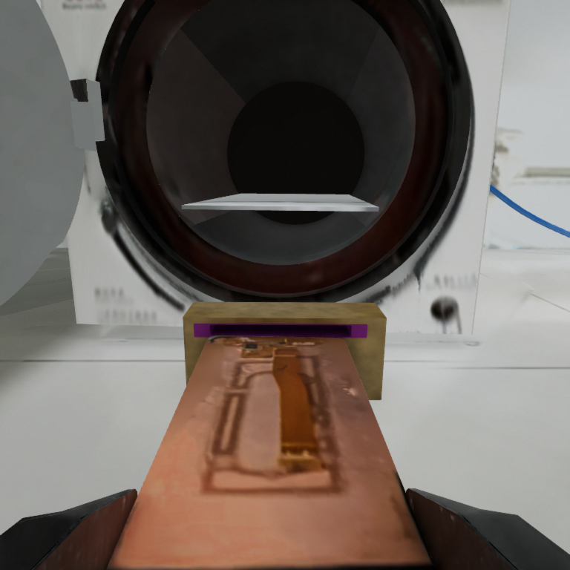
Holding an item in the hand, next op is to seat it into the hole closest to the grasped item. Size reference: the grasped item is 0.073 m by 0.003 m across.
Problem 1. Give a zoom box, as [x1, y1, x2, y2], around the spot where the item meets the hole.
[80, 230, 420, 570]
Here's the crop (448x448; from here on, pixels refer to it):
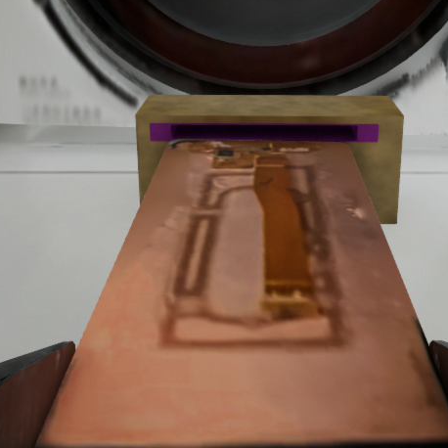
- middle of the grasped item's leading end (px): [258, 143]
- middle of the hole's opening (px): [264, 132]
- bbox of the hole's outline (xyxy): [170, 124, 357, 140]
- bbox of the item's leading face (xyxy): [174, 138, 342, 148]
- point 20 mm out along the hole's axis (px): [264, 150]
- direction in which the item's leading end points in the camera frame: [-0.01, -0.24, 0.97]
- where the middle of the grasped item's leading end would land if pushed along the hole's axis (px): [258, 142]

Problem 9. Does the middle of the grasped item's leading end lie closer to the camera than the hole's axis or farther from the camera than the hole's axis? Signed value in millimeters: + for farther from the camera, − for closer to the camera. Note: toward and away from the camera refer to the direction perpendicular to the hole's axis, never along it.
4.4

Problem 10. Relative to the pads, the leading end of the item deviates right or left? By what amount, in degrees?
right, 1 degree

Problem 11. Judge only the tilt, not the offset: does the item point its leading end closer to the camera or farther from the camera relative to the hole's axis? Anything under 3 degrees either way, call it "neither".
neither
